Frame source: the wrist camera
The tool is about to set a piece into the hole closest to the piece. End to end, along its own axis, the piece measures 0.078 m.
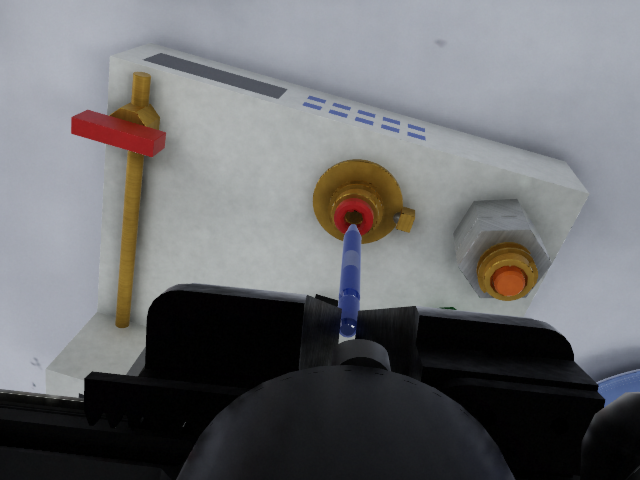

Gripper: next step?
Swing the piece's rear end 4 deg left, pivoting on its leading end. Shift the piece 2.3 mm to the near side. Then guide it straight in.
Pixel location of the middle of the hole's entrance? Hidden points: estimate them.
[353, 220]
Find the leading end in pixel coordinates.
[353, 227]
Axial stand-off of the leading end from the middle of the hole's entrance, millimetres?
2.3 mm
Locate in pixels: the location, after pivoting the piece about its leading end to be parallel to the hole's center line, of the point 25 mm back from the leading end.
[347, 253]
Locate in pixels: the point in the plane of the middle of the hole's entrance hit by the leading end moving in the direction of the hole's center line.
[353, 225]
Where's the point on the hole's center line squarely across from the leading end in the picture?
[352, 222]
